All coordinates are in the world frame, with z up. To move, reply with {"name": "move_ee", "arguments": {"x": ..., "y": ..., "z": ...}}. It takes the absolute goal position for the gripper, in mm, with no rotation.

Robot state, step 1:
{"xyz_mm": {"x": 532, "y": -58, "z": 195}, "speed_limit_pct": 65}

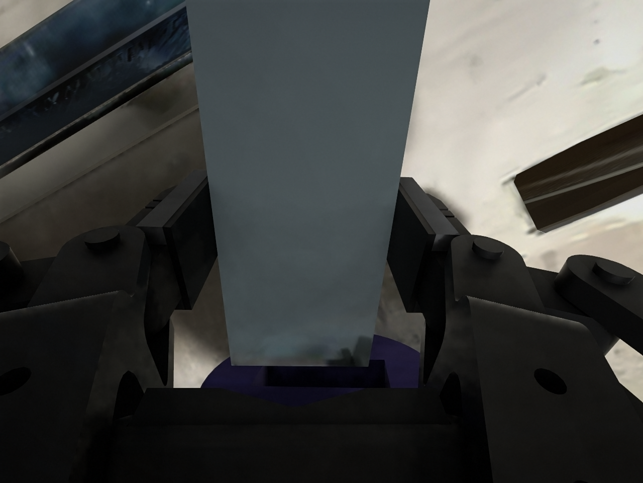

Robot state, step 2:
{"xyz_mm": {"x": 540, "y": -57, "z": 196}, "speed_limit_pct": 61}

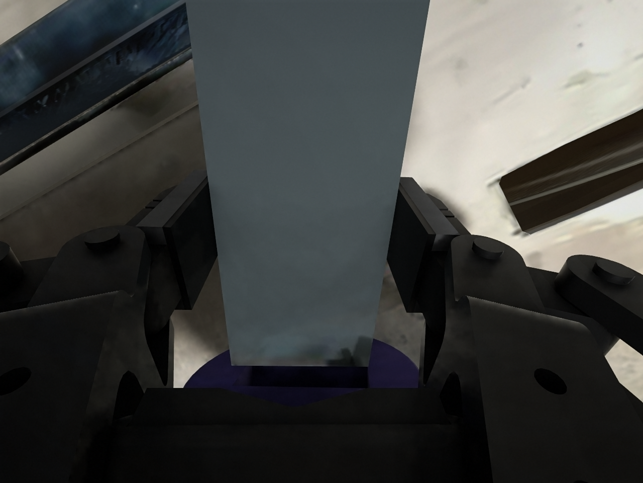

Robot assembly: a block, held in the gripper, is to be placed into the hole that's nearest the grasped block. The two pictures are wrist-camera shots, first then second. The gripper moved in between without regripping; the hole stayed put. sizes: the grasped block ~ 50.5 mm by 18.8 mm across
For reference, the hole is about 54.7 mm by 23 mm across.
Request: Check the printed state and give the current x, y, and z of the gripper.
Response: {"x": 540, "y": -57, "z": 196}
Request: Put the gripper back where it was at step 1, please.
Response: {"name": "move_ee", "arguments": {"x": 532, "y": -58, "z": 195}}
